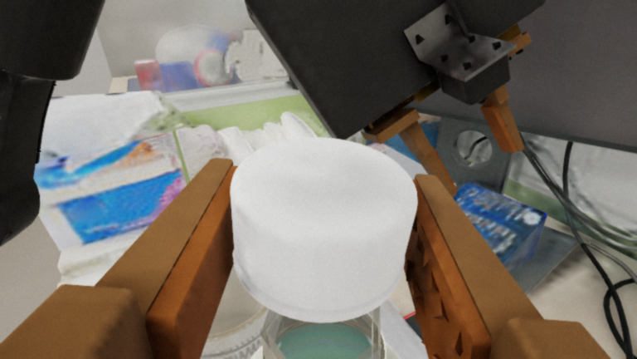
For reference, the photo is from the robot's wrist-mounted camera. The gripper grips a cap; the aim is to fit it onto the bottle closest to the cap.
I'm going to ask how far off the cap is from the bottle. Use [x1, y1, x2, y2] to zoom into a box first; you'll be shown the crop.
[100, 19, 440, 359]
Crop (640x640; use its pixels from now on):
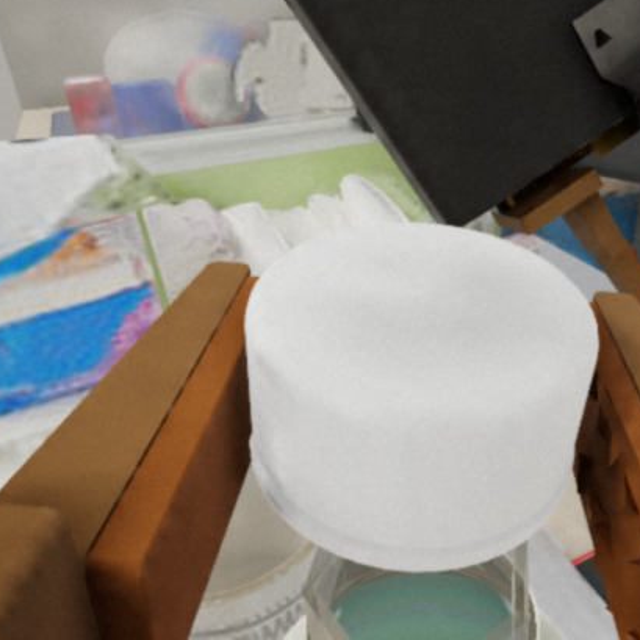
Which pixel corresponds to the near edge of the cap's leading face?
(415, 576)
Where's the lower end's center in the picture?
(411, 432)
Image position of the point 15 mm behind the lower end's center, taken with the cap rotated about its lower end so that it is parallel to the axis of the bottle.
(406, 296)
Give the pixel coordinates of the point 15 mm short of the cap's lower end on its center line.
(423, 304)
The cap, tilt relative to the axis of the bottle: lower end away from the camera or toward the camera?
away
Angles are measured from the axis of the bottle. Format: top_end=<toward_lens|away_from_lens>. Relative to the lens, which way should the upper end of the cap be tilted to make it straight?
top_end=away_from_lens
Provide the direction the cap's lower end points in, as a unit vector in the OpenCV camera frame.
[-0.07, 0.83, 0.55]
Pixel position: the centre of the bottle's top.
(418, 565)
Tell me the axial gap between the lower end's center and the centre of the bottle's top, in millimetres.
17.2 mm
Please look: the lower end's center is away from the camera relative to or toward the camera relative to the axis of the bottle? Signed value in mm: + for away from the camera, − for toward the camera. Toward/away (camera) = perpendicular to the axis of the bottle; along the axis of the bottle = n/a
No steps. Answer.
1.6
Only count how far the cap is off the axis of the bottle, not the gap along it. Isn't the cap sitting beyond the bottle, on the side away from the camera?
Yes
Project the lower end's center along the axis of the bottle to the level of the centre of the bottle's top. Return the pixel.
(416, 553)
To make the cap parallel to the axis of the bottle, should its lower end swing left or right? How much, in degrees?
right, 5°
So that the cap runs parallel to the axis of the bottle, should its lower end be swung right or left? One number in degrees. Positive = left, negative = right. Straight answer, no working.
-5
